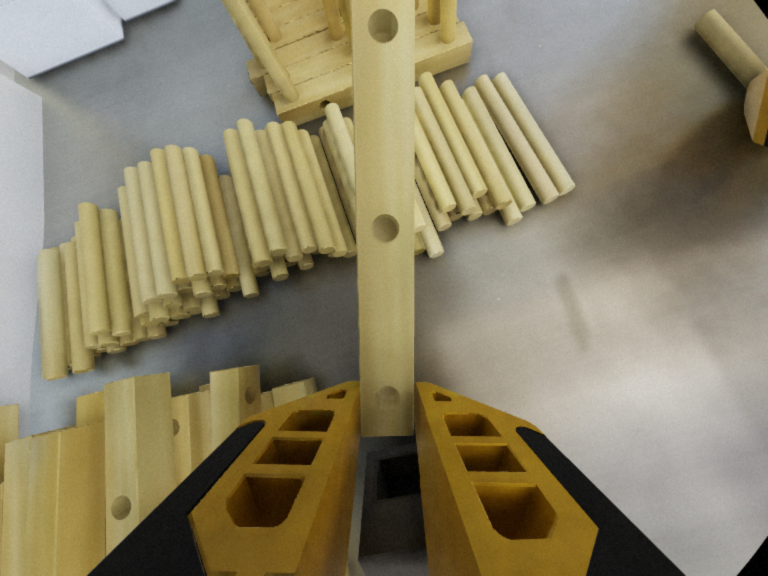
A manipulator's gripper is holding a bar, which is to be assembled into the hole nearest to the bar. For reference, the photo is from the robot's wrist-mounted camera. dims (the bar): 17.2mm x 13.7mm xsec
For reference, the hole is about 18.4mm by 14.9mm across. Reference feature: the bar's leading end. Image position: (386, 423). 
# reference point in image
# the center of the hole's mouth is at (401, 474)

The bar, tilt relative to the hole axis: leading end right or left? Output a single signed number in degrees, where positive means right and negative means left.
-17.3
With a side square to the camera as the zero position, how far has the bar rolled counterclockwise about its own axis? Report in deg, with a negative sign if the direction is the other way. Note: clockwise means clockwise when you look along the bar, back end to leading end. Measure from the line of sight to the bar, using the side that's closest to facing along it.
1.7
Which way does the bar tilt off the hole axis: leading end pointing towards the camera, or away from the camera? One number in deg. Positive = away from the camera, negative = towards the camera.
-7.4
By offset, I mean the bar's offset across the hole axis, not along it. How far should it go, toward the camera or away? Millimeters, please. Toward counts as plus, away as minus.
+2.4 mm
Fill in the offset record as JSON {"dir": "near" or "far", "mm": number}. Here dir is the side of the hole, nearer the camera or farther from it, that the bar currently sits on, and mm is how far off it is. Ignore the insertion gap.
{"dir": "far", "mm": 2.4}
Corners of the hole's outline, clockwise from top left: (377, 460), (423, 451), (428, 491), (376, 500)
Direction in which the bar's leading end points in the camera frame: [0.01, 0.99, 0.13]
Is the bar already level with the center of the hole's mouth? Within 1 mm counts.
No
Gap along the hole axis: 21.7 mm
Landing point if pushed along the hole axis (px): (402, 467)
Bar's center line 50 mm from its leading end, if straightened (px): (341, 294)
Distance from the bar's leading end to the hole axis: 2.7 mm
